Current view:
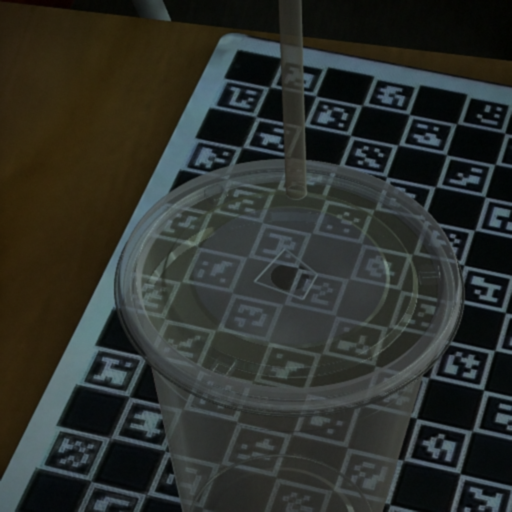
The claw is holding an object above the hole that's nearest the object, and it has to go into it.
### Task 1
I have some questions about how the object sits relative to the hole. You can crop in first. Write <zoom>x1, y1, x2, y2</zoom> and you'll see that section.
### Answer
<zoom>150, 110, 390, 350</zoom>
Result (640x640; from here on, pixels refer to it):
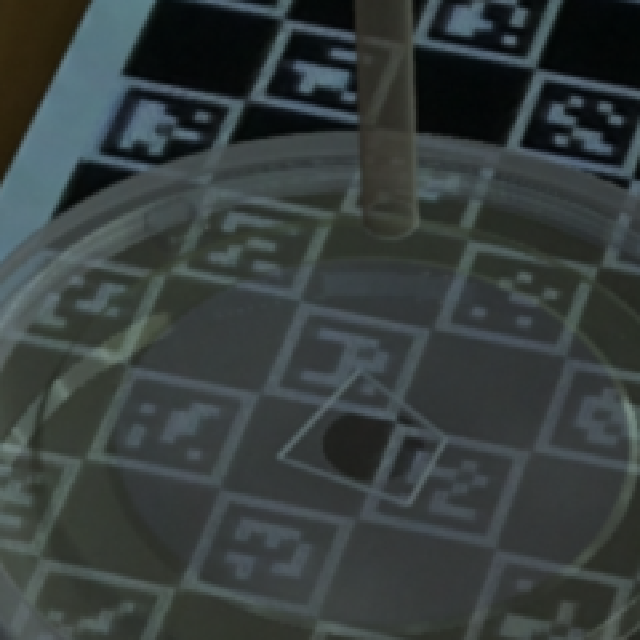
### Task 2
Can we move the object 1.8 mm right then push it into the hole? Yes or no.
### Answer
No. That move goes the wrong way. Swing the object's top 4° right, pivoting on its leading end. Shift the object 1.8 mm left. Then guide it straight in.
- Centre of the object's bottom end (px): (390, 220)
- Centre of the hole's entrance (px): (361, 435)
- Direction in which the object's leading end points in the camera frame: [0.04, 0.68, 0.73]
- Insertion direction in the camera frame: [-0.03, 0.70, 0.71]
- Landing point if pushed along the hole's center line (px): (378, 431)
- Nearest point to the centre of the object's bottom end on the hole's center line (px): (372, 223)
